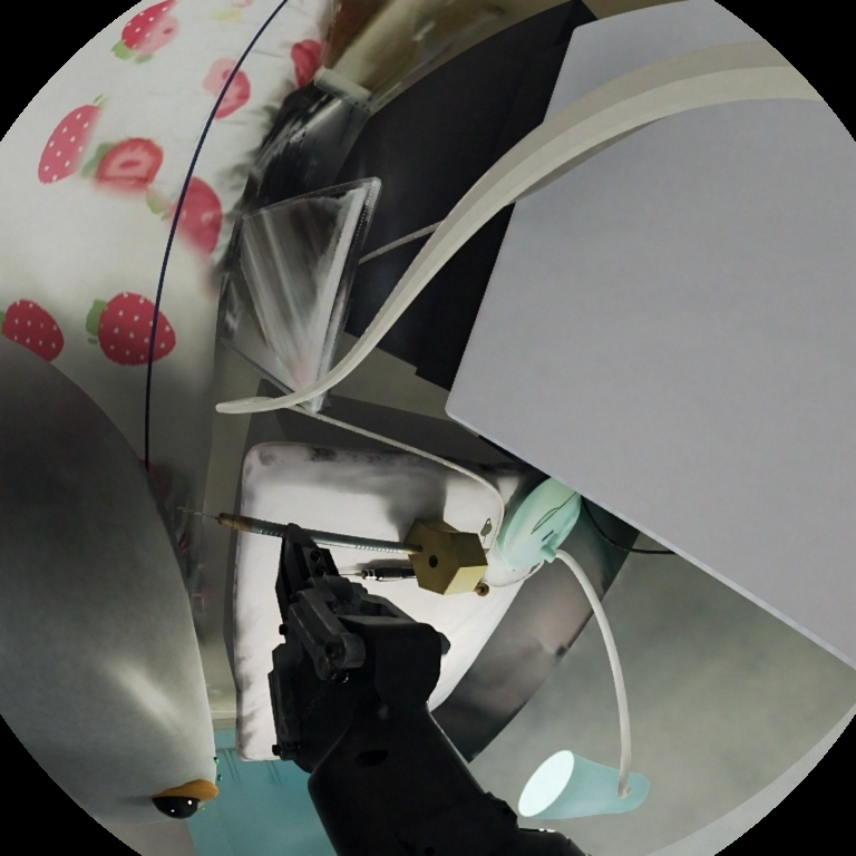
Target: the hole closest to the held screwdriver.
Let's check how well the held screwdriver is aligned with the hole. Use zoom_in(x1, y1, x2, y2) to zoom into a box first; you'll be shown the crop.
zoom_in(350, 490, 470, 610)
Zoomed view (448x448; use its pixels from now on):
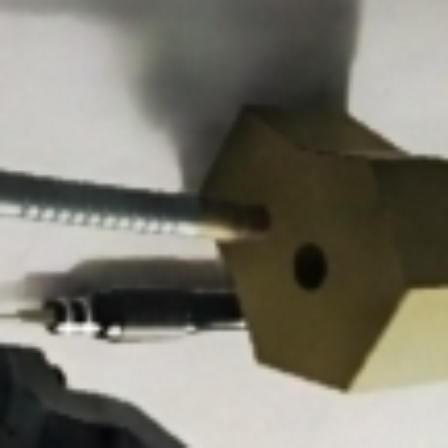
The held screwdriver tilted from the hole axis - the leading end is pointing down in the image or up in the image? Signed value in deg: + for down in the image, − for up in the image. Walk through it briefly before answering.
Leading end at (263,222)
50 mm back along its center line: (38,198)
If it were straight, that would be at (40,216)
The difference has a component of 18.3 px up in the image
At about 5.85 px/mm, that's 18.3 / 5.85 = 3.1 mm
Its rear end leans asin(3.1 / 50) = 4° that way, so its leading end points down in the image
=> +4
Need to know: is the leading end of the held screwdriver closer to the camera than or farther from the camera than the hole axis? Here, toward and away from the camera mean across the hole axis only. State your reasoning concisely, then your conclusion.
Leading end at (263,222), hole at (309,267)
Gap along the axis ≈ 8.2 mm
Pushed straight in, it lands at (294,222)
Its miss has a component of 14.6 px farther from the camera
Scale that way ≈ 3.5 px/mm
Offset = 14.6 / 3.5 = 4.2 mm
=> Farther
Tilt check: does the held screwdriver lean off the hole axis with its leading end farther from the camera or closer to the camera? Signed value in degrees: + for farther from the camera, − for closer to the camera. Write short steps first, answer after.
If it were straight, the held screwdriver would be seen about 49° from end-on
It's seen about 50° from end-on
Its rear end leans 50 - 49 = 1° farther from the camera, so its leading end points closer to the camera
=> -1
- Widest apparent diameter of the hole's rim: 48 px
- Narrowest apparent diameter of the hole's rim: 33 px
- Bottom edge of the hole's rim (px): (310,291)
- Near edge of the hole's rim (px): (326,267)
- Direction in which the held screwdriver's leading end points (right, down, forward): [0.75, 0.28, 0.60]
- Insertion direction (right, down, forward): [0.74, 0.23, 0.63]
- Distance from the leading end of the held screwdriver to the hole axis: 9.7 mm
